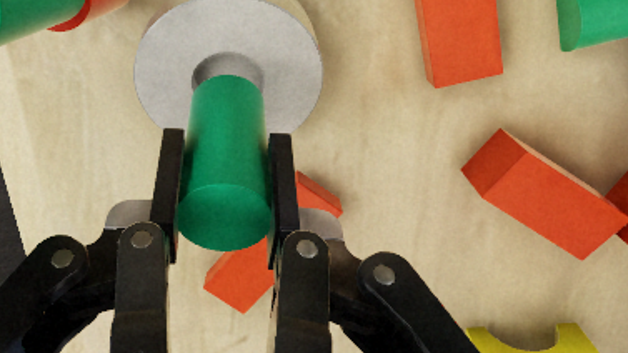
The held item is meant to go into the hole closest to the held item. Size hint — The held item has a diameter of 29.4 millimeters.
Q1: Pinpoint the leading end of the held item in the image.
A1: (227, 105)
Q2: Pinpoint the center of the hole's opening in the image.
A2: (227, 83)
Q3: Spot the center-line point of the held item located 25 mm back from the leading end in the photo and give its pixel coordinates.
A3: (226, 145)
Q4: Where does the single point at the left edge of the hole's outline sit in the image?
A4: (191, 83)
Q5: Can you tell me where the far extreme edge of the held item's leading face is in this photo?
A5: (226, 134)
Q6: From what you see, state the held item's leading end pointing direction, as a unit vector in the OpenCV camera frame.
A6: [0.04, -0.58, 0.81]
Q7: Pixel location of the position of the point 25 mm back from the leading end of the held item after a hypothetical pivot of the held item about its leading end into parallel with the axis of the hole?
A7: (226, 147)
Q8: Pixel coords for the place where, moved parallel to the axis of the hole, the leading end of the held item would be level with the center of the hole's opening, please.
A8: (228, 76)
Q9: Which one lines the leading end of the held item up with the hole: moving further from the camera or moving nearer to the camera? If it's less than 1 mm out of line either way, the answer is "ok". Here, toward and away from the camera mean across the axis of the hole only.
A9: further
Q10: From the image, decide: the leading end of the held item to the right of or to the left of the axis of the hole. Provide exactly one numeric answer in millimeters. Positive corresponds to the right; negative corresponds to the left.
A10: 0
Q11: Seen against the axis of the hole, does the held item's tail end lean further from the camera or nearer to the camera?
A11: nearer
